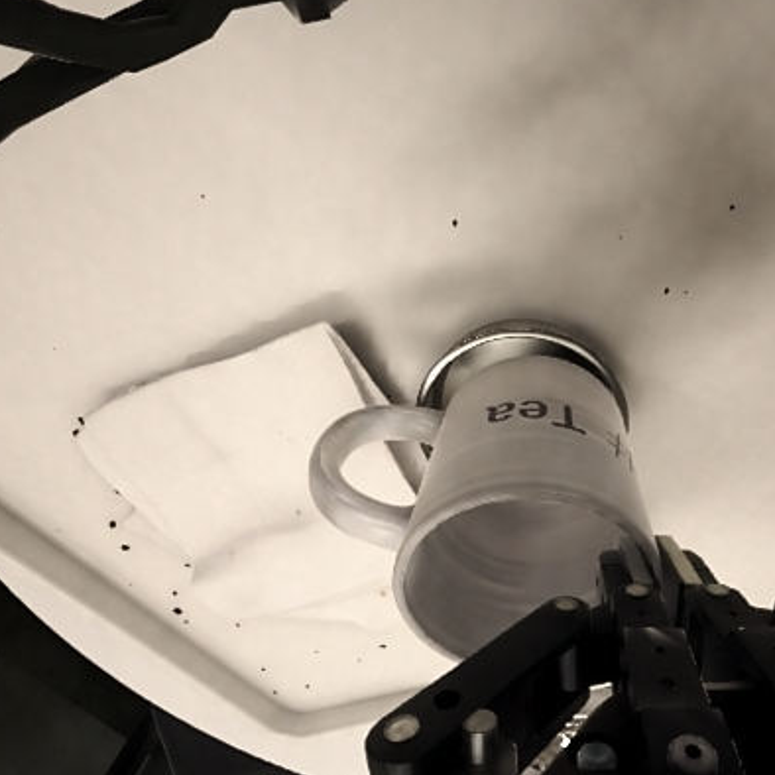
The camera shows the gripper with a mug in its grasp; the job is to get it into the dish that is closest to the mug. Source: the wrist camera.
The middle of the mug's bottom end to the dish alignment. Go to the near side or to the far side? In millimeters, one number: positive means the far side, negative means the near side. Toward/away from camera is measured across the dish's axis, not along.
-1

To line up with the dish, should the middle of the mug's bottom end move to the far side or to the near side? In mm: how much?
1 mm to the near side

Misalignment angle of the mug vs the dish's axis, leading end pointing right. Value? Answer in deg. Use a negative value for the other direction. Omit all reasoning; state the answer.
0

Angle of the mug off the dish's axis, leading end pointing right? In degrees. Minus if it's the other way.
0

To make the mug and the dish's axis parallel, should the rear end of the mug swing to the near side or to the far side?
far side

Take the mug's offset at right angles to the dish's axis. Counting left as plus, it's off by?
-5 mm

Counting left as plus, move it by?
5 mm

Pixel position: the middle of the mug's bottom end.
(533, 440)

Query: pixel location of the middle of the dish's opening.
(522, 432)

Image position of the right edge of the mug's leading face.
(622, 445)

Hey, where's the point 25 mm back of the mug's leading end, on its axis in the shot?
(532, 471)

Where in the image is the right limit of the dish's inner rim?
(619, 437)

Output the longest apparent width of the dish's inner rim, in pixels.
195

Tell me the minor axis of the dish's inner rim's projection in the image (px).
166

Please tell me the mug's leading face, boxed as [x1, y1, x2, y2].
[443, 354, 623, 511]

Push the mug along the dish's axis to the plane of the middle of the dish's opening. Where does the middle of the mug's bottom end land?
(533, 434)

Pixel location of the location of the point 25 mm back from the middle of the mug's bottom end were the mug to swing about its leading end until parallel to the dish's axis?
(532, 474)

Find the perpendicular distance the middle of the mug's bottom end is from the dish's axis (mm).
5
